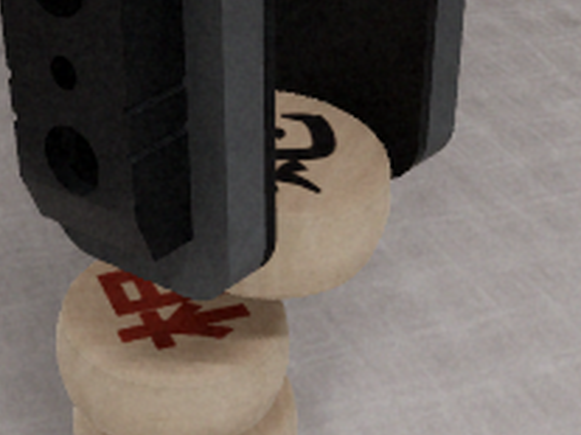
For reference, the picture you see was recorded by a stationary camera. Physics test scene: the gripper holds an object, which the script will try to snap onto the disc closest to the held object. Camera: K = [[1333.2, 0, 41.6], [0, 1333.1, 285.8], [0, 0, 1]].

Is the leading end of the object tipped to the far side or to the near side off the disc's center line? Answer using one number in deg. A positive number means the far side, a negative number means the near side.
-1

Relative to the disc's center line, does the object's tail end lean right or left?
right

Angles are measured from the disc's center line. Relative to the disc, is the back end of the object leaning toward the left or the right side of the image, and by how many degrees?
Toward the right side, 4 degrees

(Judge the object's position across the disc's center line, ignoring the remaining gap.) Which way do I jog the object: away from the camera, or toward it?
toward

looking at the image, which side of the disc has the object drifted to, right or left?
right

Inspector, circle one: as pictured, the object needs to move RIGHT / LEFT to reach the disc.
Left
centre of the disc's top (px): (172, 302)
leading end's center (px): (257, 233)
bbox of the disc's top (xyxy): [62, 235, 285, 377]
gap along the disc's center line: 6.3 mm
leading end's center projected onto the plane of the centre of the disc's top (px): (253, 281)
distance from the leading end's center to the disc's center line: 9.2 mm
